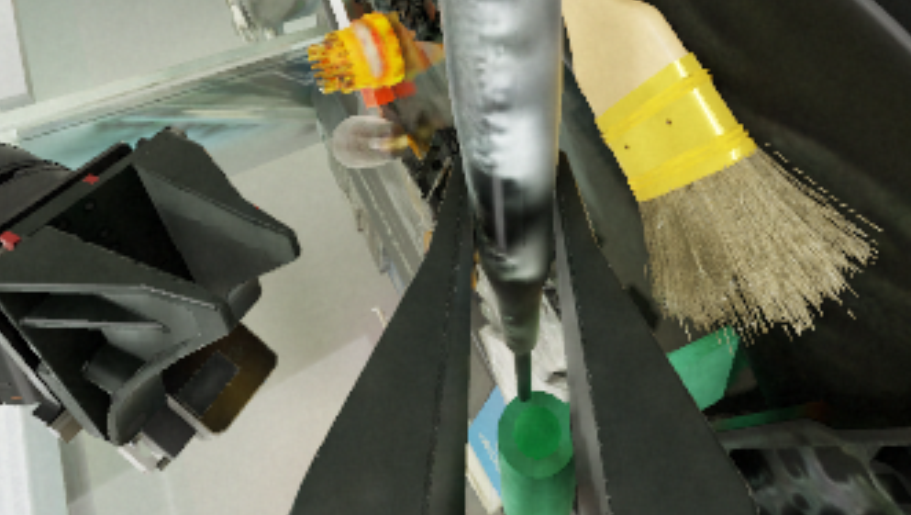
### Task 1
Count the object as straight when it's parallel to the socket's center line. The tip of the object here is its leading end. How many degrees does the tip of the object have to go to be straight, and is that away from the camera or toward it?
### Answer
5°, away from the camera

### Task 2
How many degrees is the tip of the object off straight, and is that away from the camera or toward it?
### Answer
5°, toward the camera

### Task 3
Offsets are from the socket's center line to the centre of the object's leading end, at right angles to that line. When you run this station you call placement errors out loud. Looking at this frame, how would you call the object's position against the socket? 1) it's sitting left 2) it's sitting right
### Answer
1

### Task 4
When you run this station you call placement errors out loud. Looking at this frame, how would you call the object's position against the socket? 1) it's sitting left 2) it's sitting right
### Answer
1

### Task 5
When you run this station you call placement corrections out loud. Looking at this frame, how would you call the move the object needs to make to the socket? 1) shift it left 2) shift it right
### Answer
2

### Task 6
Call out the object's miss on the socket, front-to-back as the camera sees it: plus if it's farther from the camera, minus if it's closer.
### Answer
+7.9 mm

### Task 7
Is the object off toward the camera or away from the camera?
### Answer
away from the camera
